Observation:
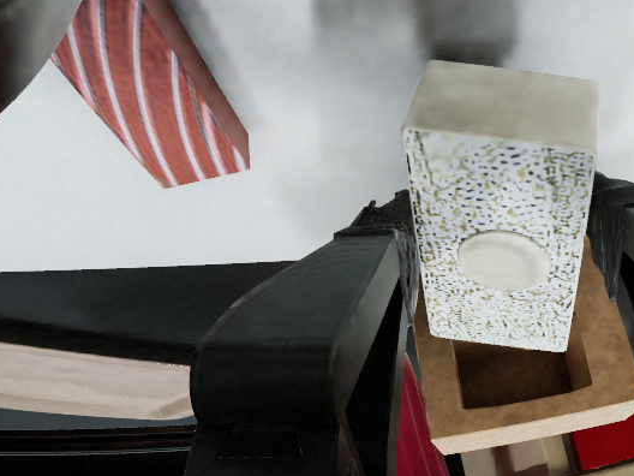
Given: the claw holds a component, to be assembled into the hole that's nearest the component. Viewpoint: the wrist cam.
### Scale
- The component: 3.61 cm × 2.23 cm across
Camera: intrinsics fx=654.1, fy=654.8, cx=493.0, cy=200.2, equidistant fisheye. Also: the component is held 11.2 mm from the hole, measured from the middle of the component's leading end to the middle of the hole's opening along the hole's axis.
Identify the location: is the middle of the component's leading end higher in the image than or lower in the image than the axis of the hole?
higher
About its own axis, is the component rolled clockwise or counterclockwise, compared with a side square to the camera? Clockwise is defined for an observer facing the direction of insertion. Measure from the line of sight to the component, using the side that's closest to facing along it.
clockwise
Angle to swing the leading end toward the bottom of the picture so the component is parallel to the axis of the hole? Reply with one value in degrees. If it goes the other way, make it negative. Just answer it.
-16
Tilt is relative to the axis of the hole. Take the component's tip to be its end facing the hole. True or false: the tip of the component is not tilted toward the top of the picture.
True
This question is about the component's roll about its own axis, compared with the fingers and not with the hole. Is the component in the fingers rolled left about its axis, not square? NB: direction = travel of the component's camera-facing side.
yes
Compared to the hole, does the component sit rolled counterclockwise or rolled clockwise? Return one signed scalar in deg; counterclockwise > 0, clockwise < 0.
-19
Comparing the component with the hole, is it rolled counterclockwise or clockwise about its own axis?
clockwise
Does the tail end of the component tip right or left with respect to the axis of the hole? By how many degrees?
0°
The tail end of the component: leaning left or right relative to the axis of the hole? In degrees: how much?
0°
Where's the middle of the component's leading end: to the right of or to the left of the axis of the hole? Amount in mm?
5.0 mm left
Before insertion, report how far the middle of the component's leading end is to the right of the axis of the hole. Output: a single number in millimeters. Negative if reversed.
-5.0
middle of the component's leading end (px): (503, 311)
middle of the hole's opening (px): (520, 361)
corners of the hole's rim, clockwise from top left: (449, 333), (575, 310), (593, 387), (462, 412)
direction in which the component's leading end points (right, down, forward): [0.01, 0.68, 0.73]
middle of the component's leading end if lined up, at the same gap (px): (522, 351)
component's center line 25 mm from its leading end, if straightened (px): (504, 280)
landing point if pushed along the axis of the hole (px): (502, 323)
